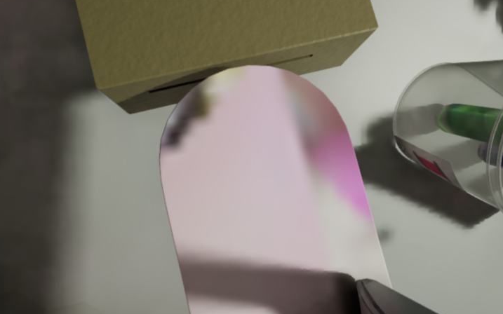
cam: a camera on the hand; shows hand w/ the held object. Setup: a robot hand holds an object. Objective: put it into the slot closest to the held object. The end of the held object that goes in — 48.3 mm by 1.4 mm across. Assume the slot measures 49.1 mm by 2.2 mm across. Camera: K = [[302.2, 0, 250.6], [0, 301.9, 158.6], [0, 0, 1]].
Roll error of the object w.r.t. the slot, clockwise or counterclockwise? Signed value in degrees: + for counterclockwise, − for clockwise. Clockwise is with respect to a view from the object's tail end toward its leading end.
+5
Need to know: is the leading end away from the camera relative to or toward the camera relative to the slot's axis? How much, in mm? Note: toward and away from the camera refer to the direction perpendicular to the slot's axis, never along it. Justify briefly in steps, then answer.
Leading end at (232, 68), slot at (233, 72)
Gap along the axis ≈ 2.8 mm
Pushed straight in, it lands at (230, 57)
Its miss has a component of 15.6 px toward the camera
Scale that way ≈ 1.41 px/mm
Offset = 15.6 / 1.41 = 11.1 mm
So: 11.1 mm toward
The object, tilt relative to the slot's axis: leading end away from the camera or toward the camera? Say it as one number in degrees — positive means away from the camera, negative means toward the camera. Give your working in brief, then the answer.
If it were straight, the object would be seen about 69° from end-on
It's seen about 69° from end-on
Its tail end leans 69 - 69 = 0°
So: 0
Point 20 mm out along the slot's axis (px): (251, 139)
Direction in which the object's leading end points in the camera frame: [-0.25, -0.97, 0.07]
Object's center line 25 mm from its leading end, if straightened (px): (258, 163)
